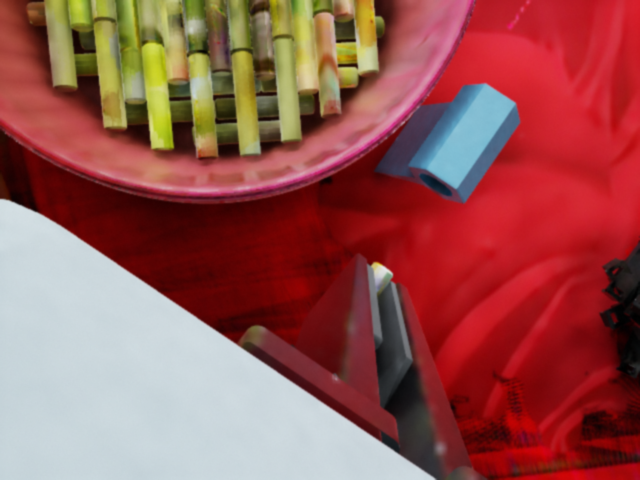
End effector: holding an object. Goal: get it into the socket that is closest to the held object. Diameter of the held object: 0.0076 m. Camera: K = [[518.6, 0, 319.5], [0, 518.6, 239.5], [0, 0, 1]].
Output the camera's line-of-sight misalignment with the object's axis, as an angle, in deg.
87.3°
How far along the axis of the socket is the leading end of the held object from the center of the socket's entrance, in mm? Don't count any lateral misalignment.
32 mm
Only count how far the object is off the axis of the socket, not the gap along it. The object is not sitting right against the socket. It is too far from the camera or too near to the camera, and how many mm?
Too near to the camera, by 3 mm.
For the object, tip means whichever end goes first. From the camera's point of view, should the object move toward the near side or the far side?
Toward the far side.
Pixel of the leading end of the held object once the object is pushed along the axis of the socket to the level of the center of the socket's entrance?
(441, 185)
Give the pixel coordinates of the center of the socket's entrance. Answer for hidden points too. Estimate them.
(435, 184)
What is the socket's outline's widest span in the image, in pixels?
39 px
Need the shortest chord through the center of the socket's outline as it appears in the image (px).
10 px
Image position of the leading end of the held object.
(384, 267)
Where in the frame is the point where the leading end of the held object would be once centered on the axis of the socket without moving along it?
(380, 265)
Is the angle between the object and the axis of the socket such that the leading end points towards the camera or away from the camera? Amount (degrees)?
towards, 1.3°
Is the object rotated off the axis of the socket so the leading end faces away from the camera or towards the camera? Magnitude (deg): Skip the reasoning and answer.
towards, 1.3°
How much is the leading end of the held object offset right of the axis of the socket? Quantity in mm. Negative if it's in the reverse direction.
2
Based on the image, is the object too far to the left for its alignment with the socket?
No
